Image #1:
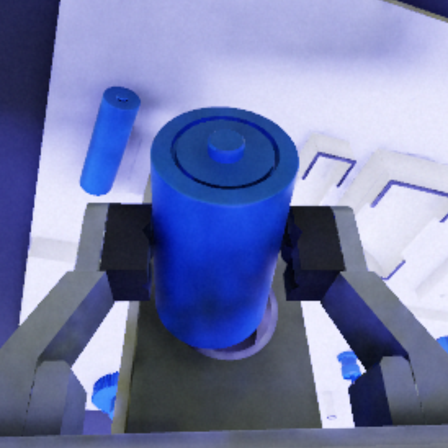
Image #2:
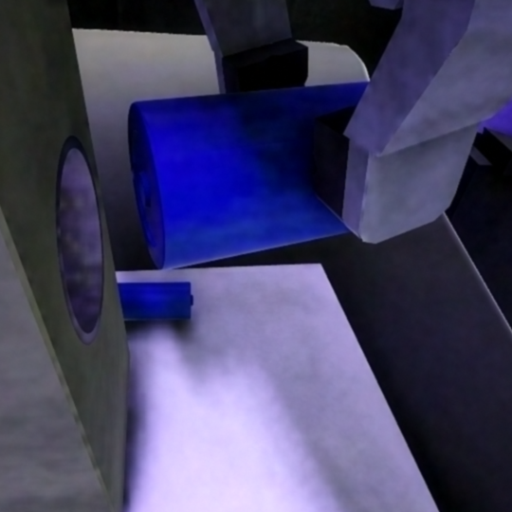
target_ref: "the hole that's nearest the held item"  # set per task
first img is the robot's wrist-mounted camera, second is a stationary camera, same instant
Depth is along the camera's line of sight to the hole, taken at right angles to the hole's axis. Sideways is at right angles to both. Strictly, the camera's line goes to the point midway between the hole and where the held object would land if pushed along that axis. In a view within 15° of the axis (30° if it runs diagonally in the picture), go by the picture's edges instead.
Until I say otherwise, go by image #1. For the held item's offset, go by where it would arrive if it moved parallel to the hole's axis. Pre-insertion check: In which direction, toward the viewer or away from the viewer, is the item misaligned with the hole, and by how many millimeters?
Toward the viewer, 9.3 mm

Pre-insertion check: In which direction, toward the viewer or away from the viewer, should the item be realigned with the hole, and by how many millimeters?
Away from the viewer, 9.3 mm

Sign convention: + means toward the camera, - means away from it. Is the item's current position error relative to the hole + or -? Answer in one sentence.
The error is +.

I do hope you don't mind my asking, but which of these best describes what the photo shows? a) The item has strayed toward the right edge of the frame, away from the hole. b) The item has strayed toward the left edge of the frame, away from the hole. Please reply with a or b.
b

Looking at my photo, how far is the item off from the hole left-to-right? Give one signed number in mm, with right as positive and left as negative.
-3.0 mm

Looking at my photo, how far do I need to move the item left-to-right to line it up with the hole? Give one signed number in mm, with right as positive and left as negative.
+3.0 mm

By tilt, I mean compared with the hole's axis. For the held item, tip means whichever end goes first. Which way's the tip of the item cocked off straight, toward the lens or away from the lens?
Away

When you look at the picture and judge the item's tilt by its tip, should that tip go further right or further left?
The tip should go further left.
